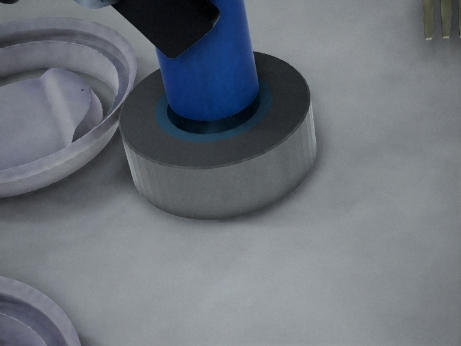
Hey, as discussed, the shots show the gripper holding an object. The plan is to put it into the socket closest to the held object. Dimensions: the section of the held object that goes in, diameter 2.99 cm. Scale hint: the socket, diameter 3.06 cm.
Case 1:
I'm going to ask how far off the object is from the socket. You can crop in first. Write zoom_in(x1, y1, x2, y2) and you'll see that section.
zoom_in(140, 10, 310, 180)
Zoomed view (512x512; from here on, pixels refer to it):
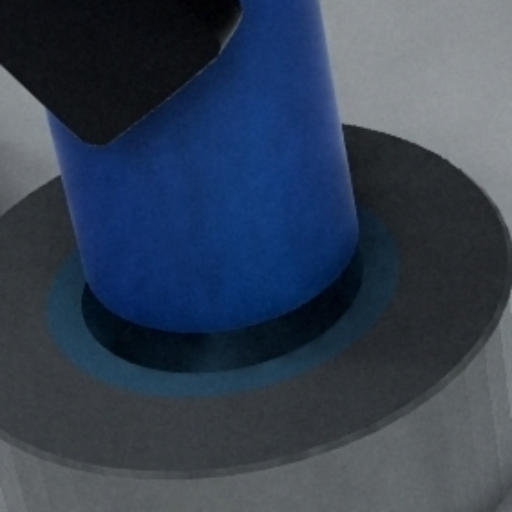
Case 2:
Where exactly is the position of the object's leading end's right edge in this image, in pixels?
(358, 223)
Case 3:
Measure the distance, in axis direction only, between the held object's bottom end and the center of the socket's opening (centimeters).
0.2
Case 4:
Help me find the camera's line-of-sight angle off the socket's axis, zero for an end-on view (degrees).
54
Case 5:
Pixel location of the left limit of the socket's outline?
(81, 310)
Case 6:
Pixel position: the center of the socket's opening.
(221, 283)
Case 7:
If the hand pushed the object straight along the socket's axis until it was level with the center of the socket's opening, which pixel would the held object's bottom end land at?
(224, 266)
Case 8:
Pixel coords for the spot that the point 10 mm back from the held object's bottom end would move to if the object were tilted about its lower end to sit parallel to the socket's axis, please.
(207, 173)
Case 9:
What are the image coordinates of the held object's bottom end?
(221, 249)
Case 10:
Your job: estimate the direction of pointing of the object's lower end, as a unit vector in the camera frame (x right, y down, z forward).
[0.15, 0.76, 0.64]
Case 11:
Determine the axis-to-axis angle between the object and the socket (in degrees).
0
